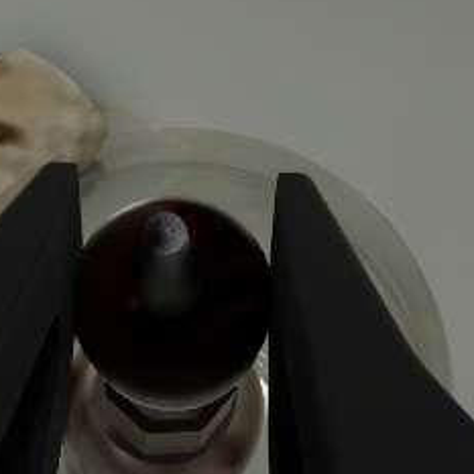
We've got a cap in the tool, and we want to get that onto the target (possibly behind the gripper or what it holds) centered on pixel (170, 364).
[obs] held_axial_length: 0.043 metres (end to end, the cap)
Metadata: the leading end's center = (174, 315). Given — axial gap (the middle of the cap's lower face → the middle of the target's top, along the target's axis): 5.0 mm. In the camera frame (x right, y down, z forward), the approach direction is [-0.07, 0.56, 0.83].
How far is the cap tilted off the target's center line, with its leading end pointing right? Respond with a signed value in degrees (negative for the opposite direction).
2
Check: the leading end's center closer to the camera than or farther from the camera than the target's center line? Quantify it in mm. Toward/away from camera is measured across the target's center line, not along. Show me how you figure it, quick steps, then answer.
Leading end at (174, 315), target at (170, 364)
Gap along the axis ≈ 5.0 mm
Pushed straight on, it lands at (171, 329)
Its miss has a component of 34.8 px farther from the camera
Scale that way ≈ 8.73 px/mm
Offset = 34.8 / 8.73 = 4.0 mm
=> farther, 4.0 mm
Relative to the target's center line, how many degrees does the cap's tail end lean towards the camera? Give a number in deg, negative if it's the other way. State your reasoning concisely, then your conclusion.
If it were straight, the cap would be seen about 19° from end-on
It's seen about 8° from end-on
Its tail end leans 19 - 8 = 11° closer to the camera, so its leading end points farther from the camera
=> 11
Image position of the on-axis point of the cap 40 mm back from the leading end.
(164, 239)
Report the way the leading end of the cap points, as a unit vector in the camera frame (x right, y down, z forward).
[0.00, 0.40, 0.92]
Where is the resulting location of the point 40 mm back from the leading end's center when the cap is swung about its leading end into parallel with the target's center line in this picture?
(198, 152)
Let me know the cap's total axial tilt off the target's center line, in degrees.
11°
